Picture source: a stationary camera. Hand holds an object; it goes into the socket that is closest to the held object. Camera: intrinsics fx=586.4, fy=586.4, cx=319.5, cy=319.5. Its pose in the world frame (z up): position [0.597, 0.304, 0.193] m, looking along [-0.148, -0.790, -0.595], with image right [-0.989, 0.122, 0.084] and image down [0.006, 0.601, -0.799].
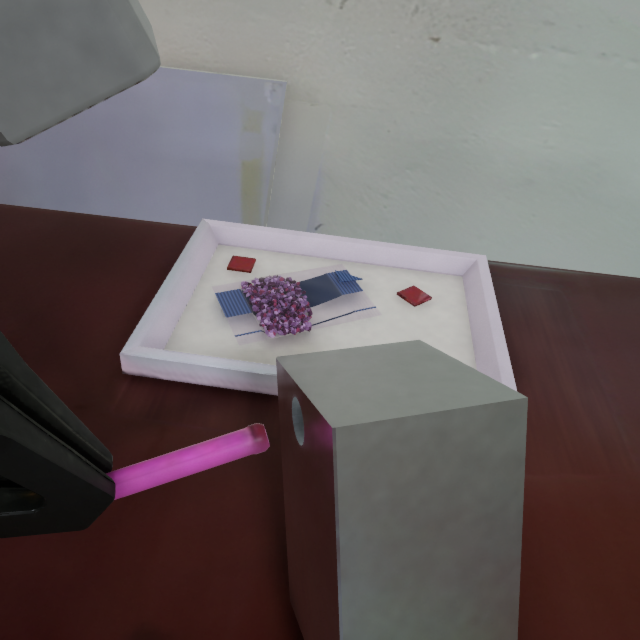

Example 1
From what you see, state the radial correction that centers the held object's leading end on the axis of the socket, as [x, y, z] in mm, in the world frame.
[-0.1, 0.3, 4.1]
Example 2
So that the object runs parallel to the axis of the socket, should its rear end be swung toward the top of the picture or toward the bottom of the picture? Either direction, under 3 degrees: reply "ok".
up
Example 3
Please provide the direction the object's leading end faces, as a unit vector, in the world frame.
[-0.96, -0.15, 0.25]
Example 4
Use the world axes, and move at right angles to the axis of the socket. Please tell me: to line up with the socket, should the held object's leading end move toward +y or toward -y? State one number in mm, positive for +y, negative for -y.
0
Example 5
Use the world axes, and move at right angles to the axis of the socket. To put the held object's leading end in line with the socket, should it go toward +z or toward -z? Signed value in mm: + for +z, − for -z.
4
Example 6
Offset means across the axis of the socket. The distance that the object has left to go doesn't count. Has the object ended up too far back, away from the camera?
Yes
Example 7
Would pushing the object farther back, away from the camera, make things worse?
Yes
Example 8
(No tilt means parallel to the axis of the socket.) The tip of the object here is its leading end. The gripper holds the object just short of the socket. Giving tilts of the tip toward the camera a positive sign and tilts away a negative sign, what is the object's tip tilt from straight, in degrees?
+11°
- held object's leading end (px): [266, 435]
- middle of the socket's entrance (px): [297, 420]
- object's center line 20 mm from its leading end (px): [193, 459]
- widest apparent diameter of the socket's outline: 49 px
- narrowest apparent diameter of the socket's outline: 10 px
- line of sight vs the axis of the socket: 78 degrees
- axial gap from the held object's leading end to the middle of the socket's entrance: 8 mm
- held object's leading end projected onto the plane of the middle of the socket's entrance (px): [296, 430]
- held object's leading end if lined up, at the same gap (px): [267, 425]
